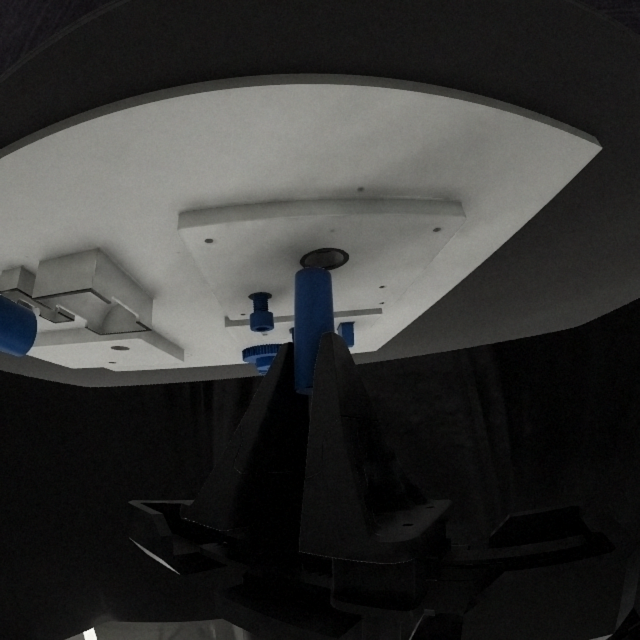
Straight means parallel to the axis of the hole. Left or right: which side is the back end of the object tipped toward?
Left

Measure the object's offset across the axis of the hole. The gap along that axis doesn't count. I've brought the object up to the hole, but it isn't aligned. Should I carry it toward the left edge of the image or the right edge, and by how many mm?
The right edge, 5.8 mm

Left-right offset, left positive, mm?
5.8 mm

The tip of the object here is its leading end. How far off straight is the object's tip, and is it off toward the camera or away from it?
7.7°, away from the camera
